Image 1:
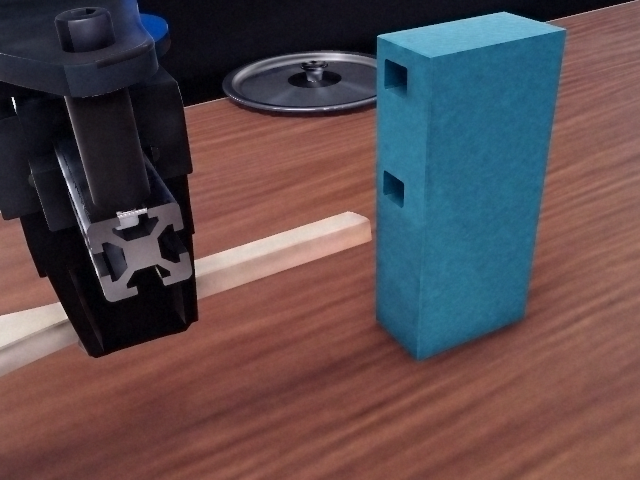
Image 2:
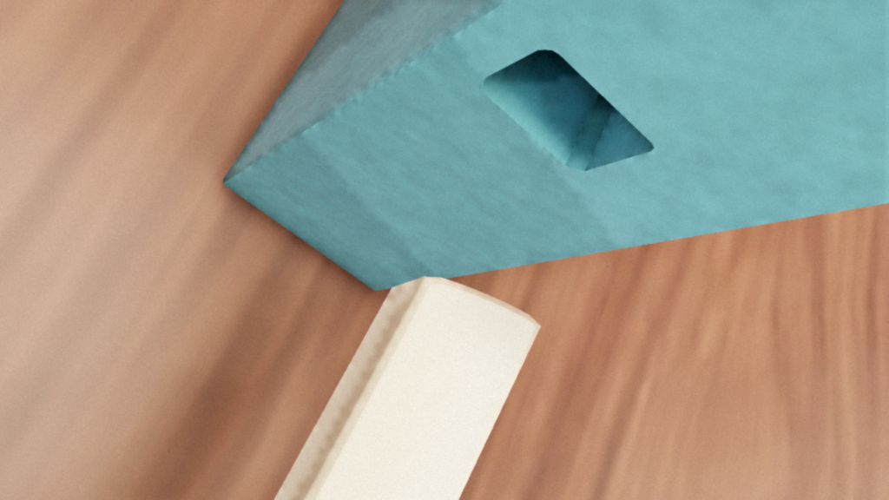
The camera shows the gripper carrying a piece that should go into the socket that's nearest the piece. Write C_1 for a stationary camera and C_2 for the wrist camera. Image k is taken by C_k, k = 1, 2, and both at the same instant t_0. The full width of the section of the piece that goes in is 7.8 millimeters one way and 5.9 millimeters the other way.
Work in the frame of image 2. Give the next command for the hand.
Turn the piece 7° clockwise, as seen from its back end. Move the piece 6.0 mm toward the viewer. Then guide it straight in.
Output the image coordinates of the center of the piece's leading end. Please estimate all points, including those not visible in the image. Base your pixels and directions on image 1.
(363, 224)
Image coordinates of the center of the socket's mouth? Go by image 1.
(393, 189)
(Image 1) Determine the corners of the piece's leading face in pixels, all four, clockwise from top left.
(354, 209), (370, 218), (372, 241), (356, 230)
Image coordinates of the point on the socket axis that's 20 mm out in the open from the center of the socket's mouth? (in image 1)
(318, 211)
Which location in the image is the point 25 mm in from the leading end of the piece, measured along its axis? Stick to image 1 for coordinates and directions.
(264, 256)
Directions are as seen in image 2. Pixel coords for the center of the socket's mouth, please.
(563, 115)
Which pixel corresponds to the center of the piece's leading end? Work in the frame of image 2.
(472, 294)
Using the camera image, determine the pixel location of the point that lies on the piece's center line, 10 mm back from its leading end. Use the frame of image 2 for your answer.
(396, 448)
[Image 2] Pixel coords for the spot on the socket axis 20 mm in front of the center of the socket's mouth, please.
(408, 434)
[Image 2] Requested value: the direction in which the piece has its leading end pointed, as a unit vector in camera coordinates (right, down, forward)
[0.43, -0.82, 0.37]
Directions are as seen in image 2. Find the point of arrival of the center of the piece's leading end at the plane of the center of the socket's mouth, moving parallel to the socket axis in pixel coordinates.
(536, 163)
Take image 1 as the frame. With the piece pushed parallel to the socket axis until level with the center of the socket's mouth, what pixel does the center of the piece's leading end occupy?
(399, 213)
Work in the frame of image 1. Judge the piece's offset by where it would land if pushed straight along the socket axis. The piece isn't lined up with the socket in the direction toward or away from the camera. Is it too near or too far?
Too far
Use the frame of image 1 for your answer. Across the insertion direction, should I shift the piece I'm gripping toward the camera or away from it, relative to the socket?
I should shift it toward the camera.
